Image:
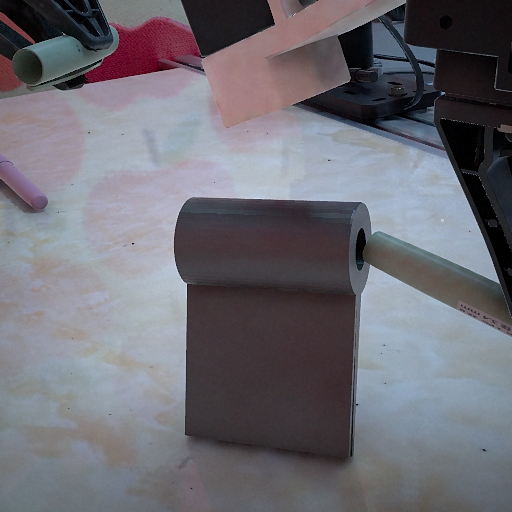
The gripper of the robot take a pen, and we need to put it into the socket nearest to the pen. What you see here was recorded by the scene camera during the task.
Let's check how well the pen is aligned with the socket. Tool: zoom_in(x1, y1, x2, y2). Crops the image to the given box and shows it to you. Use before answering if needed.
zoom_in(292, 140, 512, 360)
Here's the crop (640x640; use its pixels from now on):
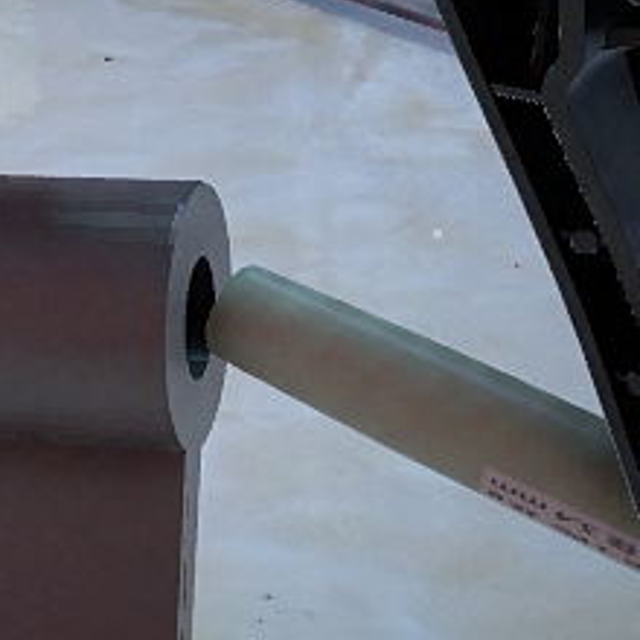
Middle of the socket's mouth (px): [200, 318]
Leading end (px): [223, 304]
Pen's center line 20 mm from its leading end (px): [407, 392]
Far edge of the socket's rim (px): [214, 318]
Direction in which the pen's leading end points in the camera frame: [-0.82, -0.42, 0.38]
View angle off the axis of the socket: 76°
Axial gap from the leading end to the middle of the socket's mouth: 2.7 mm
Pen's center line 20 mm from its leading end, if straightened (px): [429, 314]
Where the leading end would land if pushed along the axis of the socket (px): [197, 303]
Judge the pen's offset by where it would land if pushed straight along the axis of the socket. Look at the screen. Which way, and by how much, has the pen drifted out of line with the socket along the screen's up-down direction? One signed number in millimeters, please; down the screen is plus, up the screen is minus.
-1.4 mm
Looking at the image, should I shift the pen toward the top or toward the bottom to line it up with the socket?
Shift it toward the bottom of the image.
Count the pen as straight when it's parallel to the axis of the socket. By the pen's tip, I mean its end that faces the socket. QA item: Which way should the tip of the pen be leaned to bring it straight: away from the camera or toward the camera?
The tip should be leaned 4° toward the camera.
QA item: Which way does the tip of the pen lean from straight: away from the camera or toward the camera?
The tip leans 4° away from the camera.
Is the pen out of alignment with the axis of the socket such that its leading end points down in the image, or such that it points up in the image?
Up
